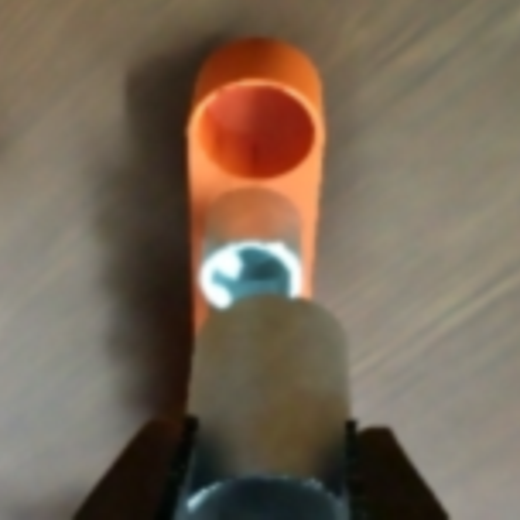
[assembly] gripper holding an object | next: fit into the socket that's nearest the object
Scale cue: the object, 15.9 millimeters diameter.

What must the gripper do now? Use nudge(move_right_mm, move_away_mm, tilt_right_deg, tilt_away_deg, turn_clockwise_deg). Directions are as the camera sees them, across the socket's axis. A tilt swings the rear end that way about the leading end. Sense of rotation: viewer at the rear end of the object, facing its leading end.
nudge(-3.0, 2.4, 0, 0, 0)
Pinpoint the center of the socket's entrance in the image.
(255, 133)
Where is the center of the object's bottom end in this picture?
(271, 345)
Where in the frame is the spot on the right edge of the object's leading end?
(348, 347)
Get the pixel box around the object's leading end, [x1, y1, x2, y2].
[194, 289, 348, 396]
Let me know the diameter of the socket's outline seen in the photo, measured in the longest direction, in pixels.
116 px
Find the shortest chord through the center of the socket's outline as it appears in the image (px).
93 px
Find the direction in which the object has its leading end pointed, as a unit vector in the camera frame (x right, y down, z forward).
[-0.01, -0.51, 0.86]
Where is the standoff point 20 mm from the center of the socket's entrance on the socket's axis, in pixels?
(249, 232)
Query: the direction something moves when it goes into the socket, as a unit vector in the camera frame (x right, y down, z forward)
[-0.01, -0.51, 0.86]
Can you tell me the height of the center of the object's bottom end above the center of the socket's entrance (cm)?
4.0 cm
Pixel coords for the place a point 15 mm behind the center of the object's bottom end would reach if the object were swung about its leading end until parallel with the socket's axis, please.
(267, 472)
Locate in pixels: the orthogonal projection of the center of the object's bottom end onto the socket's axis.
(241, 360)
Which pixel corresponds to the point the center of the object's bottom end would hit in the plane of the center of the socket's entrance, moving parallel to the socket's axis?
(278, 120)
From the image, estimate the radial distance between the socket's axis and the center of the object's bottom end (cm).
0.4 cm
